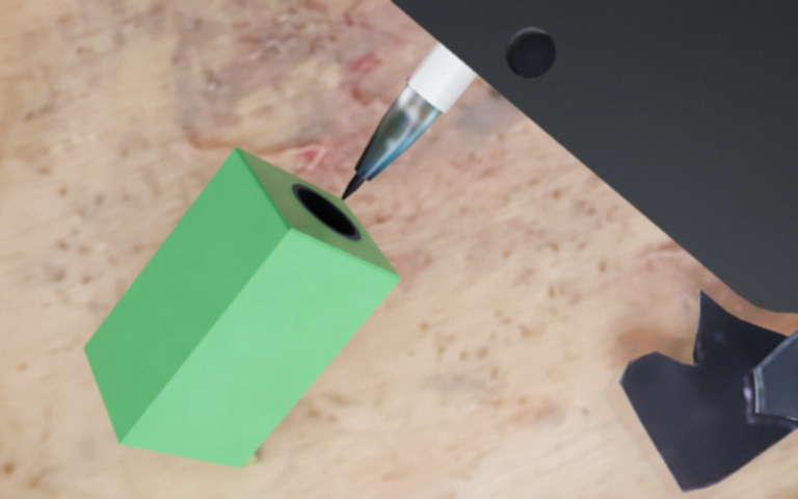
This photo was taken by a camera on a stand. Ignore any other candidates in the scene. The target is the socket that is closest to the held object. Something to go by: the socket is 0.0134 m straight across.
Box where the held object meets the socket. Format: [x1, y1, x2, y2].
[190, 0, 450, 260]
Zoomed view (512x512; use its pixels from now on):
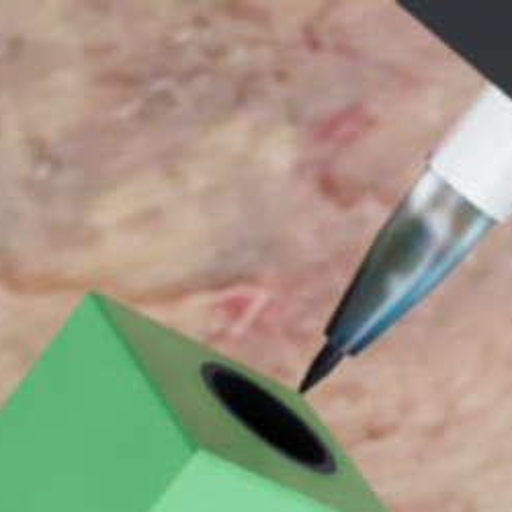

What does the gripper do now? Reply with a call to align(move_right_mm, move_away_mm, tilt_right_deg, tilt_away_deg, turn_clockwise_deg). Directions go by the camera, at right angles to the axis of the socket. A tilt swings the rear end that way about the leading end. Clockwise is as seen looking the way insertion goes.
align(-0.8, -3.3, 0, -1, 0)
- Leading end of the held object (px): (298, 394)
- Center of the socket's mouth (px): (269, 417)
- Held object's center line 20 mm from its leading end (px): (430, 232)
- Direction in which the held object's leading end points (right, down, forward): [-0.63, 0.74, 0.23]
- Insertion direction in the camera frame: [-0.62, 0.74, 0.24]
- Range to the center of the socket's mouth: 18.7 cm
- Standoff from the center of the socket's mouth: 2.8 mm
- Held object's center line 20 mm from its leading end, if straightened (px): (429, 231)
